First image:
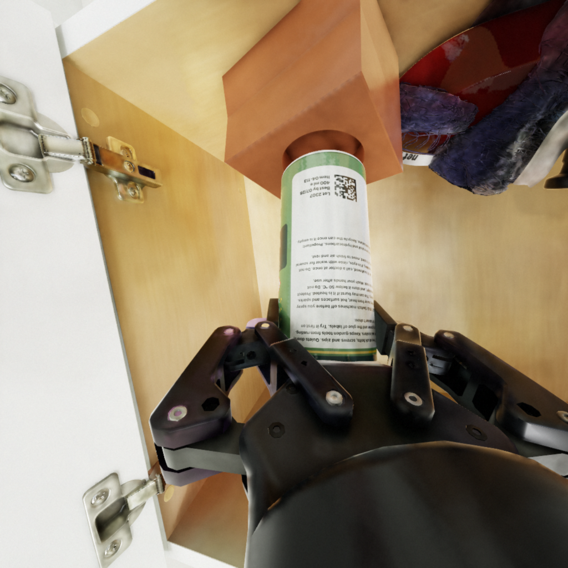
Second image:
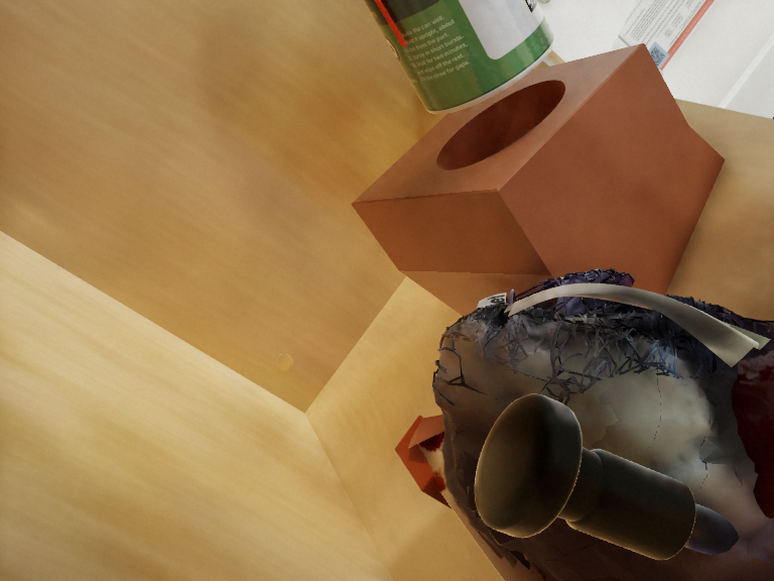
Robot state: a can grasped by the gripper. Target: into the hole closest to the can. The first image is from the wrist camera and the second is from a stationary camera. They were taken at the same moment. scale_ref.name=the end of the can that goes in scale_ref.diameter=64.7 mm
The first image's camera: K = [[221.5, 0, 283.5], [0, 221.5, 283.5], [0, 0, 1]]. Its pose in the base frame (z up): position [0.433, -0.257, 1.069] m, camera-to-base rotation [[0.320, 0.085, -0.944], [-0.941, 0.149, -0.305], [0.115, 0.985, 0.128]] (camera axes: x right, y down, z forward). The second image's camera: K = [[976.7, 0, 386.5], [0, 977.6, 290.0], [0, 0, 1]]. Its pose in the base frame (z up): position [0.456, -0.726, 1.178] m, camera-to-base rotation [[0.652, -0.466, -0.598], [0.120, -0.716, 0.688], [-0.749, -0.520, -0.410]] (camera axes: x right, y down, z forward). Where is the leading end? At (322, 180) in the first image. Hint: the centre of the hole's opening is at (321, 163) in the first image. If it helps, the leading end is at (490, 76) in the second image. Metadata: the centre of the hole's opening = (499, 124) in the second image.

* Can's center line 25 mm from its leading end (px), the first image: (322, 209)
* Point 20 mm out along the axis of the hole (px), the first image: (321, 185)
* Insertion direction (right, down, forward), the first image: [0.03, -0.99, 0.14]
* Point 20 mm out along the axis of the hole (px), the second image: (476, 88)
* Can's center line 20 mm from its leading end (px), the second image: (469, 37)
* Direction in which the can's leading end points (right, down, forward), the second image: [0.50, 0.77, 0.39]
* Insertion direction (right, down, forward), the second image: [0.55, 0.75, 0.36]
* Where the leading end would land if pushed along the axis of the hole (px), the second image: (514, 114)
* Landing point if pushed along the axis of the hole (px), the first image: (322, 156)
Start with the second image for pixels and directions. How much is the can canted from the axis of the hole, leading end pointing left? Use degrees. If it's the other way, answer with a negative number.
3
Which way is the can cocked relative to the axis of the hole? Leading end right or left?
Left
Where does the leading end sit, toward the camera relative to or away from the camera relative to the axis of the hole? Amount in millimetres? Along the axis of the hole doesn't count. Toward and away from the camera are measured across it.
1 mm away
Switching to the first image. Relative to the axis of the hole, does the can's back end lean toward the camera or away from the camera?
Toward
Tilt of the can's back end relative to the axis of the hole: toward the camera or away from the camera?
Toward
